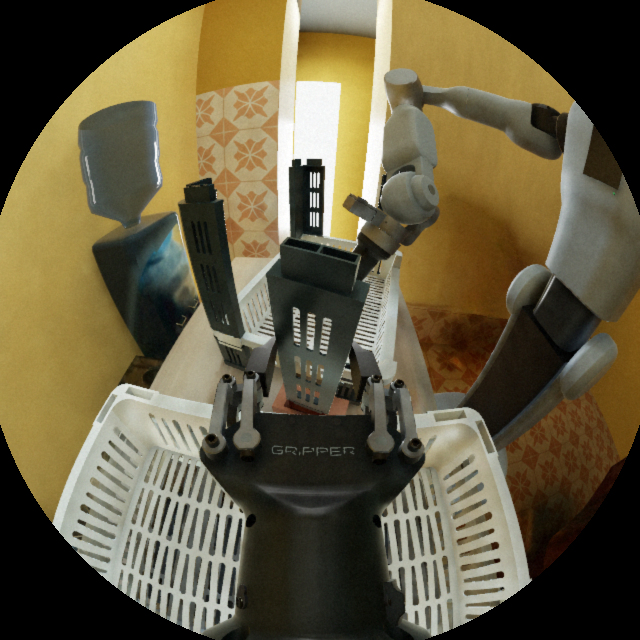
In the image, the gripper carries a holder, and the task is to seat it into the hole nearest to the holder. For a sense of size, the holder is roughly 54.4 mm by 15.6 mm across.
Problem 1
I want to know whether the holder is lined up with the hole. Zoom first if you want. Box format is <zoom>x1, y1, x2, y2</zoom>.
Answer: <zoom>220, 270, 390, 440</zoom>
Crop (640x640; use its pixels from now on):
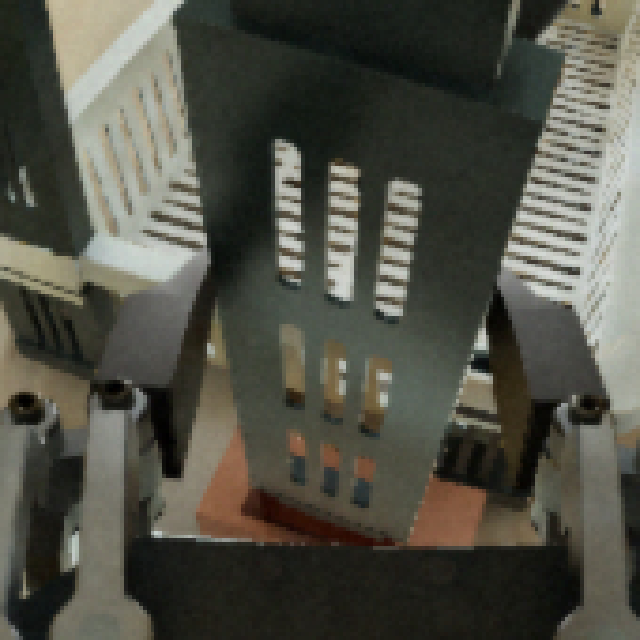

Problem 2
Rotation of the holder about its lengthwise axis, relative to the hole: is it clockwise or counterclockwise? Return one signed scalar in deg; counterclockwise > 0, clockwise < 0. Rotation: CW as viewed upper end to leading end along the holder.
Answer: -2

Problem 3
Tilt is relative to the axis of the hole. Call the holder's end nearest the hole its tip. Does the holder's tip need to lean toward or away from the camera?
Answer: It needs to lean toward the camera.

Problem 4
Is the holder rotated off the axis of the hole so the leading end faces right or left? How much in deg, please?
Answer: 1° left
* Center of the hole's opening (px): (321, 518)
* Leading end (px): (334, 511)
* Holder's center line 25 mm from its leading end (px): (336, 488)
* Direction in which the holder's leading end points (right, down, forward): [-0.06, 0.63, 0.78]

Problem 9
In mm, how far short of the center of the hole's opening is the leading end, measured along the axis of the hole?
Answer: Can't tell exactly at this size: about 0 to 13 mm. A closer look would help.
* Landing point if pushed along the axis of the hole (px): (334, 519)
